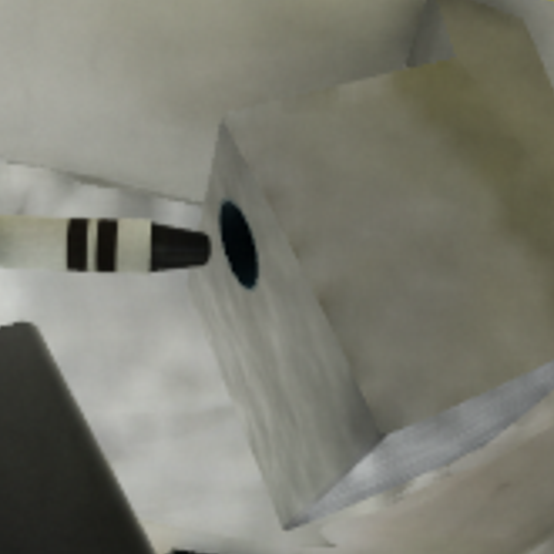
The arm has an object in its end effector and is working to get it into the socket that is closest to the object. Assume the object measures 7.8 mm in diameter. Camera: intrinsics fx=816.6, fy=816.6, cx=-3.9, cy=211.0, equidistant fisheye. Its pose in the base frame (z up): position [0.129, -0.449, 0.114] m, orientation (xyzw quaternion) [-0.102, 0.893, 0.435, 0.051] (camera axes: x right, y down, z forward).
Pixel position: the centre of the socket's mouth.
[238, 245]
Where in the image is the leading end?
[210, 249]
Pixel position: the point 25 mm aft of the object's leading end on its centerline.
[38, 243]
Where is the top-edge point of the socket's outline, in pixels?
[225, 201]
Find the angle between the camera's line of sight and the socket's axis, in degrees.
70 deg
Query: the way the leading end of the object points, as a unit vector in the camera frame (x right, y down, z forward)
[0.98, 0.03, -0.19]
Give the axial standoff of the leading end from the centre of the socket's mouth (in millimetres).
2.5 mm
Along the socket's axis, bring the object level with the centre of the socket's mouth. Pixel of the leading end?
[225, 244]
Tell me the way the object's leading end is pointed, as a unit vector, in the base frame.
[-0.96, -0.26, -0.04]
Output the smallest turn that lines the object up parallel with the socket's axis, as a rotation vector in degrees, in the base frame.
[6, -21, -1]
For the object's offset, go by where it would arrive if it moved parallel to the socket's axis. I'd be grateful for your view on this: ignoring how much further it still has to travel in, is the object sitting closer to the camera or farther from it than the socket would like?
farther
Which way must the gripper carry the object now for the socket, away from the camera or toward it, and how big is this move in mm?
Toward the camera, 5.1 mm.
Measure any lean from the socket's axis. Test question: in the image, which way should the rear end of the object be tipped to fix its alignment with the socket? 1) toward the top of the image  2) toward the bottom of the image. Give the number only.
2
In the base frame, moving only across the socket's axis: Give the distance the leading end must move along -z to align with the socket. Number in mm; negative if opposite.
-3.0
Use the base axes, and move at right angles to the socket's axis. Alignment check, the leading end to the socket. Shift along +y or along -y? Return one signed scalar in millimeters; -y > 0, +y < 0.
+4.2
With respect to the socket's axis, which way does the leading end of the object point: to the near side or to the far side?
Near side
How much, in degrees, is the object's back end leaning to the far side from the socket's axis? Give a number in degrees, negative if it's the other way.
+13
